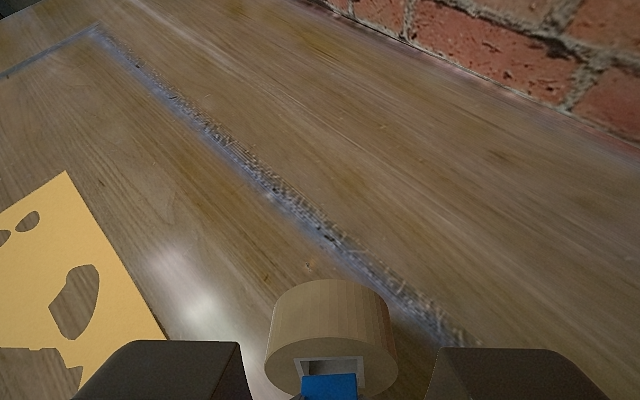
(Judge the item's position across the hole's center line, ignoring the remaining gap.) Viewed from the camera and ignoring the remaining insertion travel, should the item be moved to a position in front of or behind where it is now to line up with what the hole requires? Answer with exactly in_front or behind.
behind
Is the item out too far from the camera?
No
